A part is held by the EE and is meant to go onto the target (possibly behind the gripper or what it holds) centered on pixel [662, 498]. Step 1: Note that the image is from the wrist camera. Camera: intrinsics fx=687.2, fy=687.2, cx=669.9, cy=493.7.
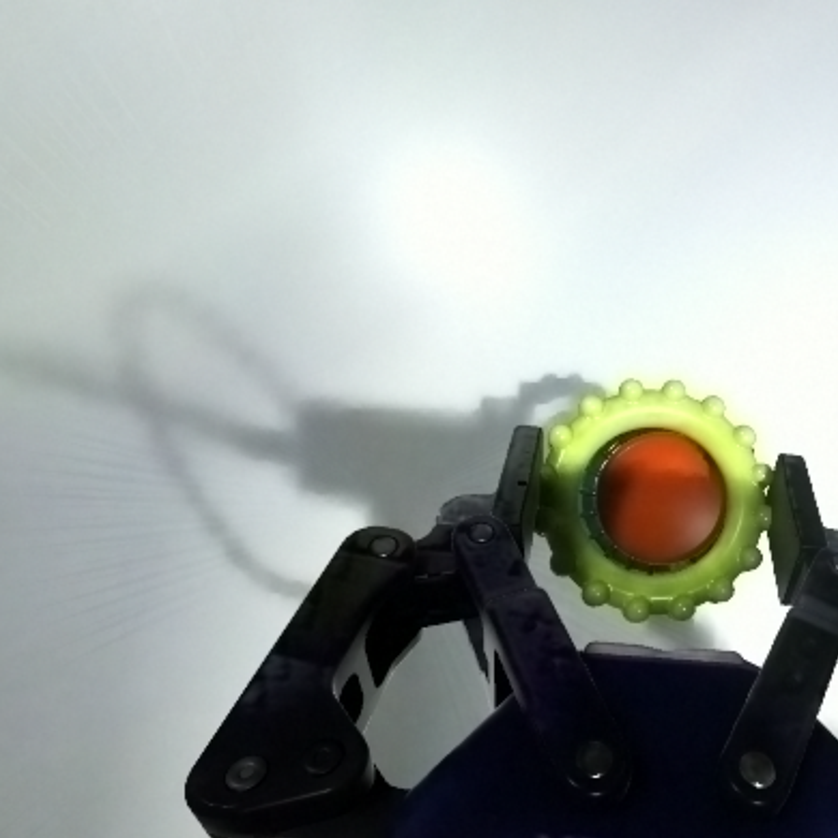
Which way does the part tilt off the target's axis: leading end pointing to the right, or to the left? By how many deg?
7 degrees left
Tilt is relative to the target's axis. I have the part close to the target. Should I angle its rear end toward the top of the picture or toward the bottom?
Bottom
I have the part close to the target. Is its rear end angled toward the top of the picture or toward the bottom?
Top
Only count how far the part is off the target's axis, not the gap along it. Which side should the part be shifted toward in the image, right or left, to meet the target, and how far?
Right, 3.1 mm
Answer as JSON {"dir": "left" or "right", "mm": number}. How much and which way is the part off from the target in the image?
{"dir": "left", "mm": 3.1}
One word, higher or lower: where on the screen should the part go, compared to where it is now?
higher
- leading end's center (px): (651, 504)
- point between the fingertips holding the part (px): (657, 451)
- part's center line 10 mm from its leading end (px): (655, 499)
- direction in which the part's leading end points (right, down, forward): [-0.13, 0.15, 0.98]
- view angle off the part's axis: 10 degrees
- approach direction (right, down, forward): [-0.02, 0.01, 1.00]
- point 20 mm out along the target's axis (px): (662, 498)
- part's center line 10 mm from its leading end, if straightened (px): (651, 504)
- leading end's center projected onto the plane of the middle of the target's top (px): (651, 503)
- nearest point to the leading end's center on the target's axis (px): (662, 498)
